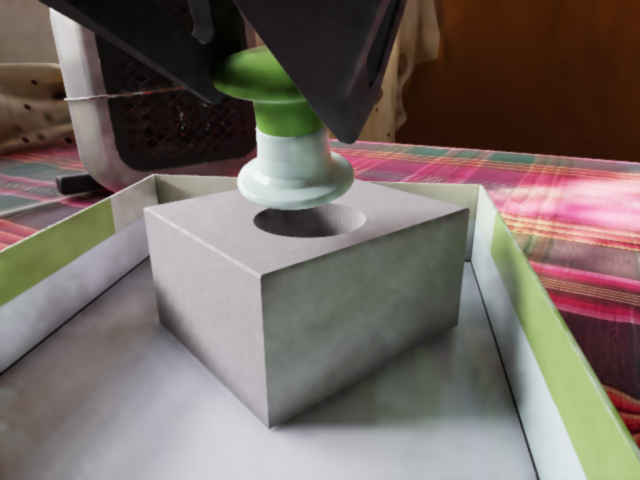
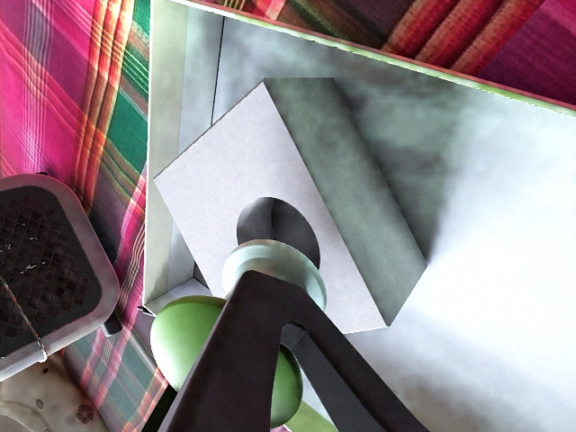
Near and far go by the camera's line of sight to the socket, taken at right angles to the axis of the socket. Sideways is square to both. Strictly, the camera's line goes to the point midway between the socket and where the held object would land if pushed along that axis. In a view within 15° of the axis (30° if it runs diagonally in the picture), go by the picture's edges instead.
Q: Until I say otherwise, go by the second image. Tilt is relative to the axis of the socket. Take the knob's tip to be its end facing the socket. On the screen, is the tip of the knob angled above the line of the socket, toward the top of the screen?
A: Yes
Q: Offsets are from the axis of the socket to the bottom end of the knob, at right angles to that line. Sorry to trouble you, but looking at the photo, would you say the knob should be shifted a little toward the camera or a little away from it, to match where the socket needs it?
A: away
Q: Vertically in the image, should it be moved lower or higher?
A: Higher
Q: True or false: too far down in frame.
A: True
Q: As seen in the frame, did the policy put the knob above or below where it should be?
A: Below
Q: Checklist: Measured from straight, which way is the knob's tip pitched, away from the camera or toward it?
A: The tip is pitched 8° away from the camera.
